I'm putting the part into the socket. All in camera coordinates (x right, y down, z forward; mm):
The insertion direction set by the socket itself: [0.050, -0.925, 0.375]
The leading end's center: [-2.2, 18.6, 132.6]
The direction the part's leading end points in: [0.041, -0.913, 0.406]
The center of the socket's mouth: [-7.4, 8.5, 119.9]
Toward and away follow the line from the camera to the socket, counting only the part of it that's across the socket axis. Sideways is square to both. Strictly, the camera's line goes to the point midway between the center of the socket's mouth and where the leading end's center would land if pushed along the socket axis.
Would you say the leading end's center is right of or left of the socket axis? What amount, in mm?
right, 6 mm
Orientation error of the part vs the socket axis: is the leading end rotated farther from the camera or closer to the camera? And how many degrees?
farther, 2°
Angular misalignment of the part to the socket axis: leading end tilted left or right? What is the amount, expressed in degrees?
0°
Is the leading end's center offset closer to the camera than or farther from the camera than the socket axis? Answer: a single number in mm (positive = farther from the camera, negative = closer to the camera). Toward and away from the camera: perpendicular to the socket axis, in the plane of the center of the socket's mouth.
15
